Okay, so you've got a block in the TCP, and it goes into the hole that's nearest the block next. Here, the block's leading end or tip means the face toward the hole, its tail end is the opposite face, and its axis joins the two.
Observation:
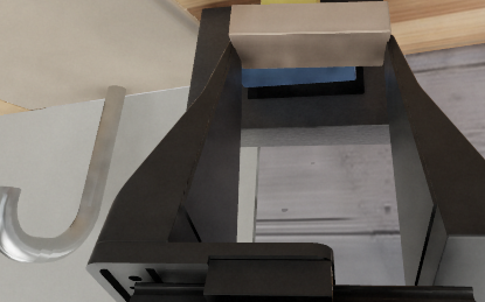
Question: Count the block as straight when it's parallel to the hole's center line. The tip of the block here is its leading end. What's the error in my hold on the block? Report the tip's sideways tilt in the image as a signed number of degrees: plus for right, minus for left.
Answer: -7°
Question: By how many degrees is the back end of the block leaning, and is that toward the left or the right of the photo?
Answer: 7°, toward the right.
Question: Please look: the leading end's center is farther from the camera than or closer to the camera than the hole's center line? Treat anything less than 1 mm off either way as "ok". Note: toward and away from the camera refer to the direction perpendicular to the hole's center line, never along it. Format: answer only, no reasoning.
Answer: closer
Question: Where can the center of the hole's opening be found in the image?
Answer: (304, 83)
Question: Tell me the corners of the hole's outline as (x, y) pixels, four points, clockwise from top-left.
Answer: (249, 72), (363, 66), (364, 94), (247, 99)
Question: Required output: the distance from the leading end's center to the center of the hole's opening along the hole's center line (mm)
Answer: 38.1 mm
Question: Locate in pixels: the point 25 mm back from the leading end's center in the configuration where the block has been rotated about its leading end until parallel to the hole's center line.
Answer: (300, 24)
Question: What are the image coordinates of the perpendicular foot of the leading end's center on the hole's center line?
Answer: (288, 49)
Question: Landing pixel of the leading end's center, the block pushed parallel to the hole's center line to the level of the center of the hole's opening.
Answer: (323, 86)
